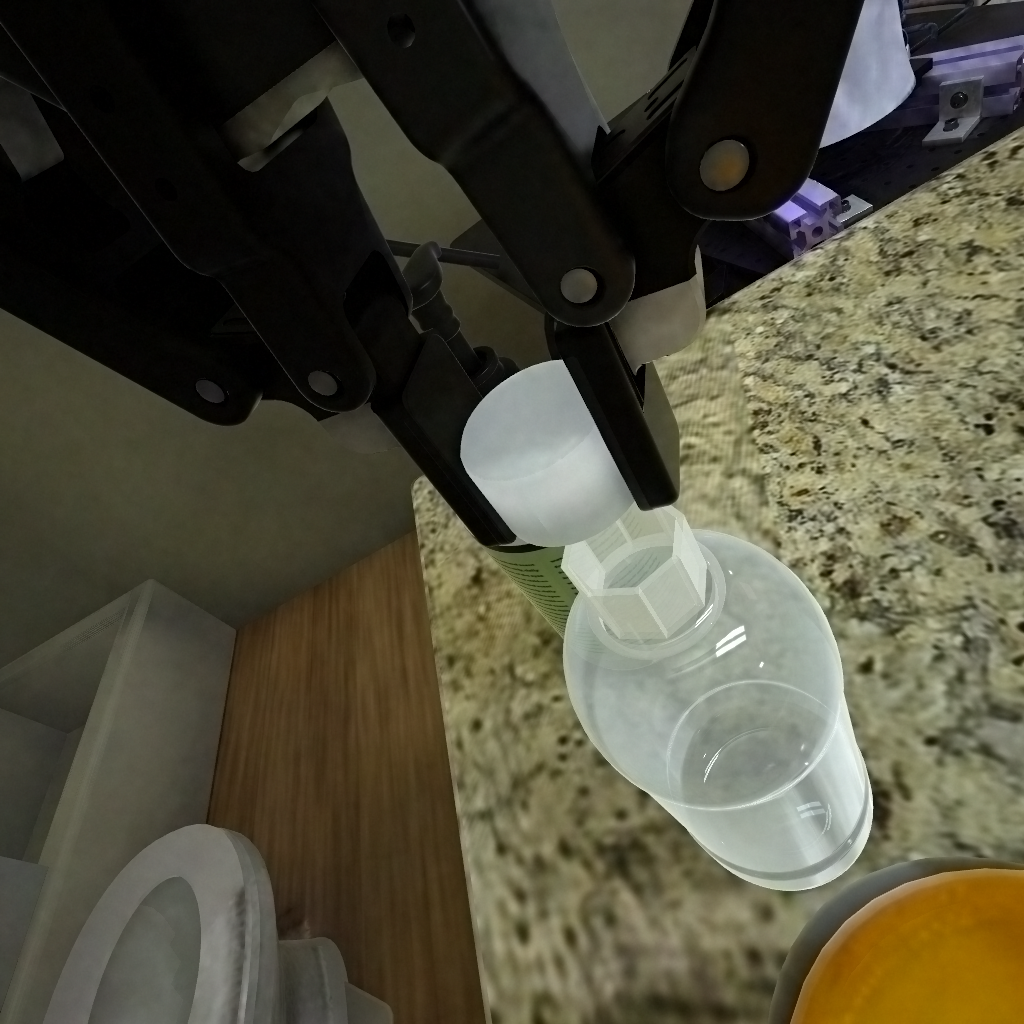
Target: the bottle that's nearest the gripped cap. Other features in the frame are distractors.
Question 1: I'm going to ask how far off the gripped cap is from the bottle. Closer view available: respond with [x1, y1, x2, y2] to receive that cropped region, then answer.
[400, 360, 740, 700]
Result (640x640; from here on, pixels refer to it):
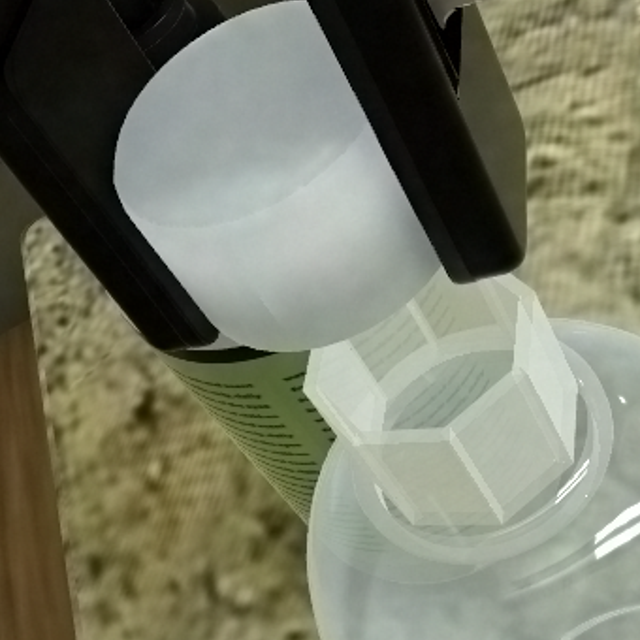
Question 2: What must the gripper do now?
Move the gripped cap 1.9 mm to the right and 12.9 mm toward the viewer. Then push it straight on.
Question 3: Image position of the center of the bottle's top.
[415, 342]
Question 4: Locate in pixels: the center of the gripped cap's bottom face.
[324, 232]
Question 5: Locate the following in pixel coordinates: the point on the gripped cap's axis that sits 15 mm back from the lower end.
[258, 130]
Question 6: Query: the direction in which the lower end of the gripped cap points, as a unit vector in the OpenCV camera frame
[0.47, 0.59, 0.66]
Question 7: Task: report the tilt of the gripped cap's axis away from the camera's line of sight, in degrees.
48°
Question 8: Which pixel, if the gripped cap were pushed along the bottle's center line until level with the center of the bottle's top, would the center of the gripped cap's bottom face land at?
[349, 271]
